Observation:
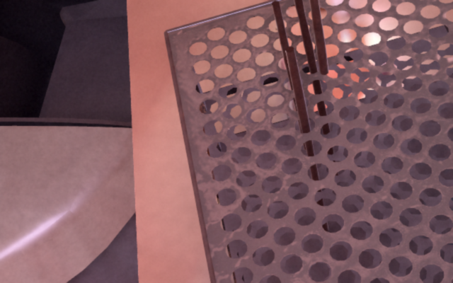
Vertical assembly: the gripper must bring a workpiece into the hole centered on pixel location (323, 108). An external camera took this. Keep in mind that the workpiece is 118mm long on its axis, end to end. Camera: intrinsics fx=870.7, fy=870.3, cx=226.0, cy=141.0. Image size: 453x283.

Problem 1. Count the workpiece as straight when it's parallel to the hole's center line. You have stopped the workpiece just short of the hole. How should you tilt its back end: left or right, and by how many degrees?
Left, 2.0°
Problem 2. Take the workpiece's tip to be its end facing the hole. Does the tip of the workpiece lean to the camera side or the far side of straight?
It leans to the camera side, by 3.7°.
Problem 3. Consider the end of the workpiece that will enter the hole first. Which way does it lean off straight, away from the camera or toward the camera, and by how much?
Toward the camera, 3.7°
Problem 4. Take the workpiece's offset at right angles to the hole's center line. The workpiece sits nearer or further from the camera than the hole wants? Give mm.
Nearer, 3 mm.
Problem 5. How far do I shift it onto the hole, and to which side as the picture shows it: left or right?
3 mm to the left
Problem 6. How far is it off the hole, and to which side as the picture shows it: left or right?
3 mm to the right
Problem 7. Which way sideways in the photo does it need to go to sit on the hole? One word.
left
